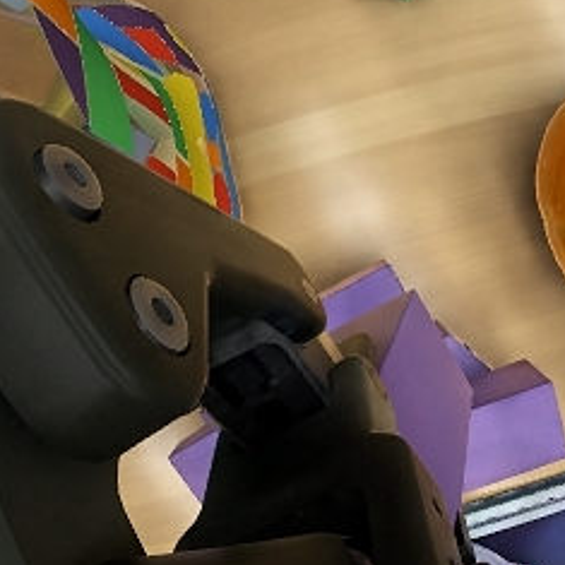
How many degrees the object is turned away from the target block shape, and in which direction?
2° counterclockwise

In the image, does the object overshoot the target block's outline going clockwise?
No.

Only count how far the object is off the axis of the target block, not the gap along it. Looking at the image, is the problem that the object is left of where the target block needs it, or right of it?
It's right of it.

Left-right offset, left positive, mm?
-3 mm

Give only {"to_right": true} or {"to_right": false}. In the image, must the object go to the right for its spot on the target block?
{"to_right": false}

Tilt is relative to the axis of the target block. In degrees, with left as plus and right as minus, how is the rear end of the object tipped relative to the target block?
+14°

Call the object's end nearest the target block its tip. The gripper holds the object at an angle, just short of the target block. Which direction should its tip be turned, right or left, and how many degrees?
Left, 14 degrees

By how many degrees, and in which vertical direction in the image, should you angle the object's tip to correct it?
11° down
